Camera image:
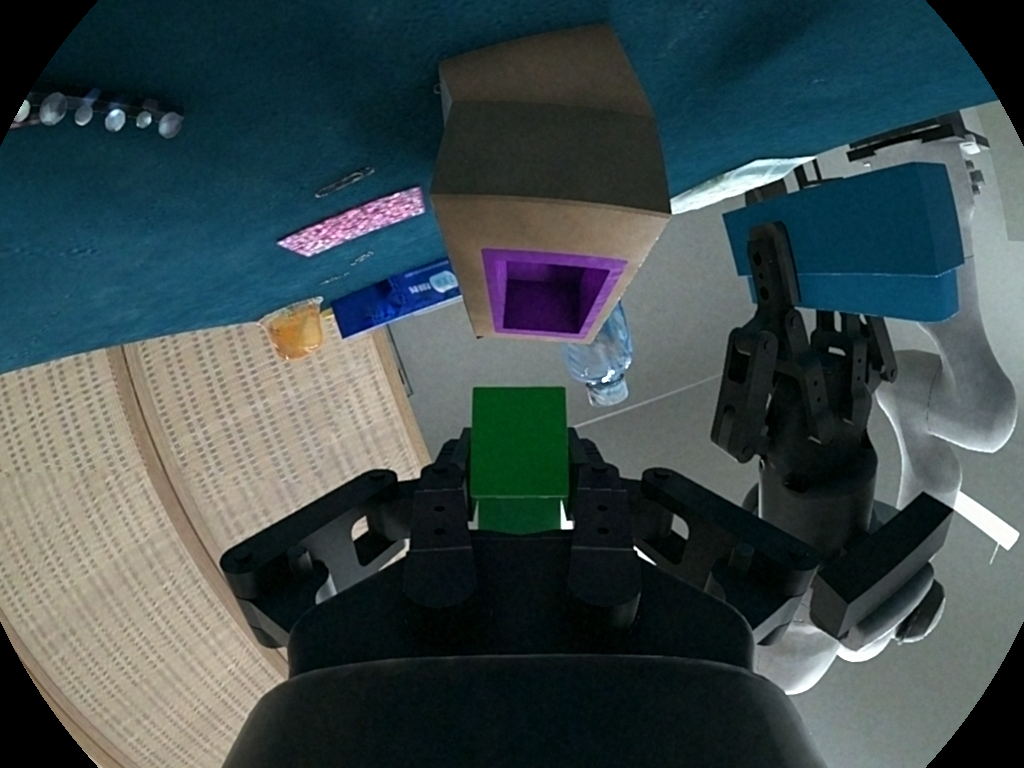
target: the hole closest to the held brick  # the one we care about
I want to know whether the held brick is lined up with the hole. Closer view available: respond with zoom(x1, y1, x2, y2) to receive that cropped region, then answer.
zoom(270, 180, 770, 680)
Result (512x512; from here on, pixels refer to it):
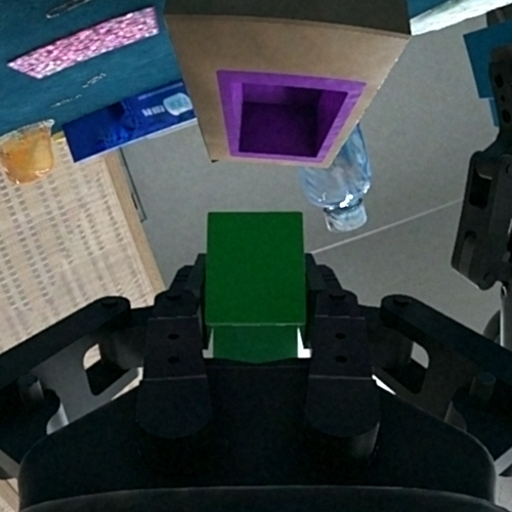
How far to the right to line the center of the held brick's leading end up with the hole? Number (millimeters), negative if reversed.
+8.0
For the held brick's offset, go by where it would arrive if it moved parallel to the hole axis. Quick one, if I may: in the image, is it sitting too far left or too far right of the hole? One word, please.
left
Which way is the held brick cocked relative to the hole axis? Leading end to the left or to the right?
Left
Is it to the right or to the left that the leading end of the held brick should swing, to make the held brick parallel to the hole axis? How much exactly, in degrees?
Right, 5°
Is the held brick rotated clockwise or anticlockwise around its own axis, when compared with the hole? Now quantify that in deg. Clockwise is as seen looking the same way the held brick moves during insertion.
Anticlockwise, 1°
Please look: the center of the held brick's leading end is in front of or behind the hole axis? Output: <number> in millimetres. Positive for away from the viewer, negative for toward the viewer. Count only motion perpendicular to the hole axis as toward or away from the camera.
+16.0
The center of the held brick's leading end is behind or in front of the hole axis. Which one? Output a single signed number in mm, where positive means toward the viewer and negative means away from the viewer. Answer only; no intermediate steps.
-16.0
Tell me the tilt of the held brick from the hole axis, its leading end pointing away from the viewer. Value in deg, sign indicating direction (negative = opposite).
+7
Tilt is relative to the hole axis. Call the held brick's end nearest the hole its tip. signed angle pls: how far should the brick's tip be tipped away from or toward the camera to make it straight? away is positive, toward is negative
-7°
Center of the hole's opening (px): (282, 127)
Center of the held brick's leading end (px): (254, 234)
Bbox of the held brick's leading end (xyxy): [207, 211, 303, 250]
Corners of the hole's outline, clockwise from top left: (230, 82), (349, 92), (316, 158), (238, 152)
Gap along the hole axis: 39.1 mm
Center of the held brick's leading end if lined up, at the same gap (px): (276, 231)
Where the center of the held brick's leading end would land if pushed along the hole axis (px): (261, 140)
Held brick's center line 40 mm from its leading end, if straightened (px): (247, 336)
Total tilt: 9°
